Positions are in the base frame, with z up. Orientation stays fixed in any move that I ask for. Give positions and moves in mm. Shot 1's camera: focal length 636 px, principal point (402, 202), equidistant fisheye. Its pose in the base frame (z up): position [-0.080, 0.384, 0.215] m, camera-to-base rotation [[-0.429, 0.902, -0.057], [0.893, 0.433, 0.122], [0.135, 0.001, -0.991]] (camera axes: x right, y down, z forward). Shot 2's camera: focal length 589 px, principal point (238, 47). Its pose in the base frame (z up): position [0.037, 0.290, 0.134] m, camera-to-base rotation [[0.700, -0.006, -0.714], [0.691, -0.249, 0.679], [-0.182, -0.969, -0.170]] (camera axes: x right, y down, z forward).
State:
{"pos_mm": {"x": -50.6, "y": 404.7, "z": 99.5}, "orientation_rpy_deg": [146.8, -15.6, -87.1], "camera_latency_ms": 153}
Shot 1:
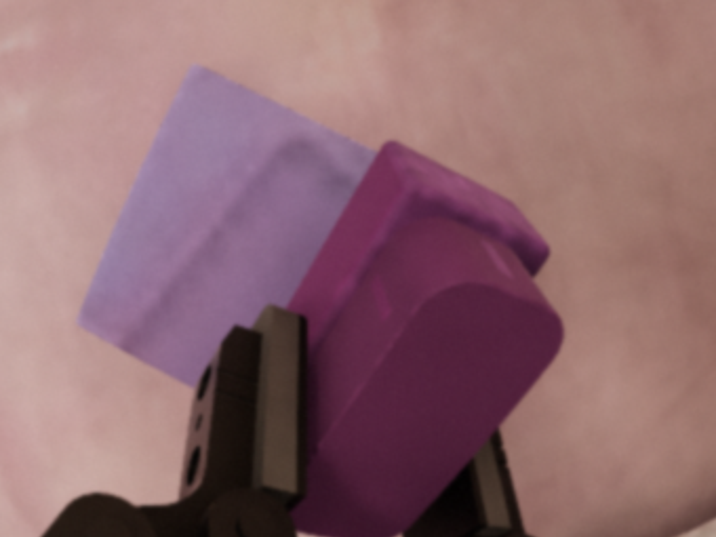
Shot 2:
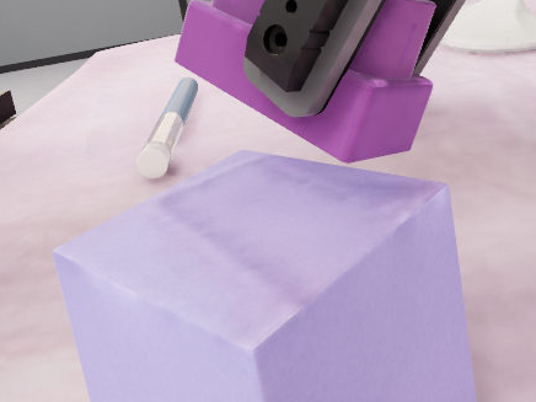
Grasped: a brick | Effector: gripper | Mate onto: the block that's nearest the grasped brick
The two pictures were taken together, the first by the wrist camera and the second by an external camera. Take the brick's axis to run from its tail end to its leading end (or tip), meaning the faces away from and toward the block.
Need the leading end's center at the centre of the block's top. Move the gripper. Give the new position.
{"x": -45.9, "y": 379.7, "z": 79.6}

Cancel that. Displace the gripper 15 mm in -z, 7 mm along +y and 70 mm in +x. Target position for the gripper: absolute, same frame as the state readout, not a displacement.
{"x": 19.4, "y": 411.7, "z": 84.5}
